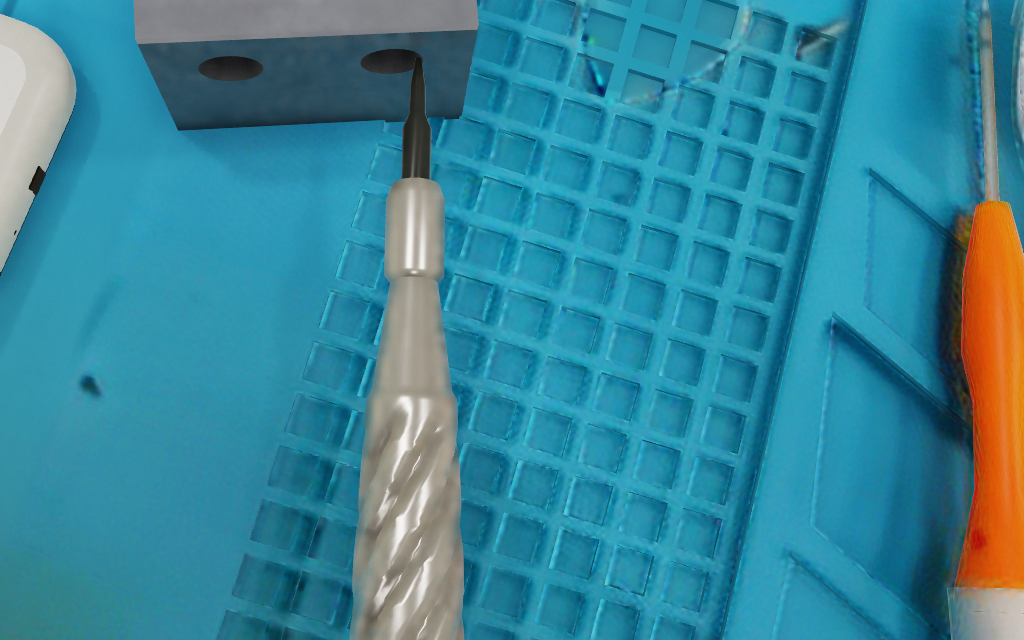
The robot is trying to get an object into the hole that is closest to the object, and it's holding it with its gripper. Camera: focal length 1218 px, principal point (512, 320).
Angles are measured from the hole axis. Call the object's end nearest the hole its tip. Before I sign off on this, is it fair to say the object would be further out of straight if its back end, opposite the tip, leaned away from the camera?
No

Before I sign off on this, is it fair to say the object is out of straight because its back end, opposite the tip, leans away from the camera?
No

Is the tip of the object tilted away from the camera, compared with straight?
Yes

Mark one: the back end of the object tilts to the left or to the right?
left

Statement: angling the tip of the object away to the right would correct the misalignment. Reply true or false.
false

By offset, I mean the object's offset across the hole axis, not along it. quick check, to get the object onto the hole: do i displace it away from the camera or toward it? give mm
away from the camera, 3.1 mm

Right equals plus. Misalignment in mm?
3.6 mm

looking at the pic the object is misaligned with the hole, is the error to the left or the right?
to the right
